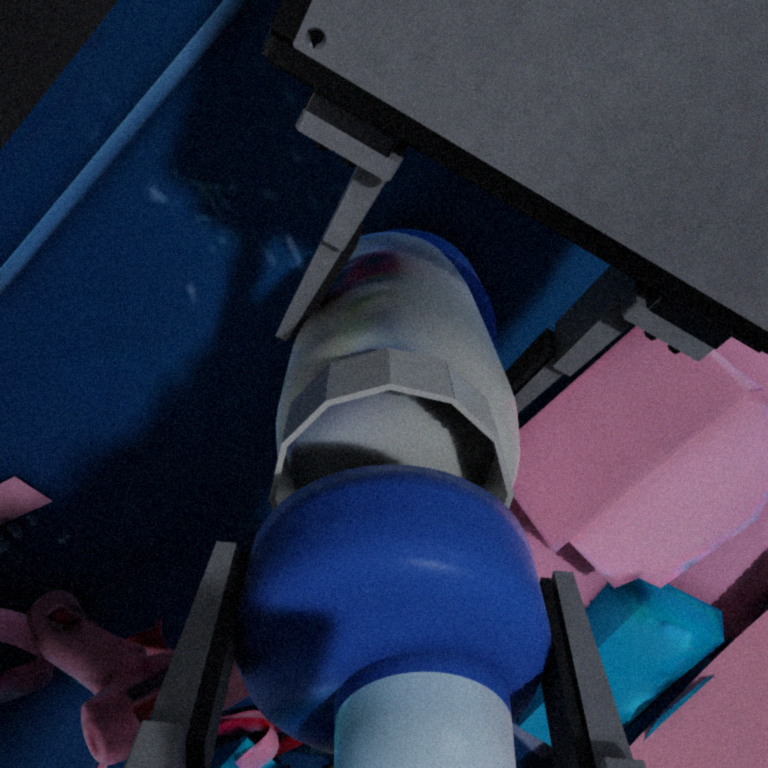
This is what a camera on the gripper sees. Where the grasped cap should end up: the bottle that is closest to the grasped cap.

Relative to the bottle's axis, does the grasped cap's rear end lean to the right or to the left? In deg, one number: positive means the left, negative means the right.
1.4

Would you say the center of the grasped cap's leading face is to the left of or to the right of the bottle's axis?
left

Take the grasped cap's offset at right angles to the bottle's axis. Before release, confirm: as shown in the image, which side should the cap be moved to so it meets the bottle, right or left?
Right

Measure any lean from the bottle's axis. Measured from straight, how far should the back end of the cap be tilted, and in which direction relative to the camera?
10.4°, toward the camera

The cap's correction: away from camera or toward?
Toward the camera.
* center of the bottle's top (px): [391, 497]
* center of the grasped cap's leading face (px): [391, 575]
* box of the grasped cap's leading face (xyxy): [249, 464, 533, 667]
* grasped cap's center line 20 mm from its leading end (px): [391, 652]
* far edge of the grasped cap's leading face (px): [396, 667]
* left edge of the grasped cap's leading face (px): [250, 579]
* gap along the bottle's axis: 13.0 mm
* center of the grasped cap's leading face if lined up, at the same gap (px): [393, 529]
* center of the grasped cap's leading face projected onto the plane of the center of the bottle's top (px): [389, 540]
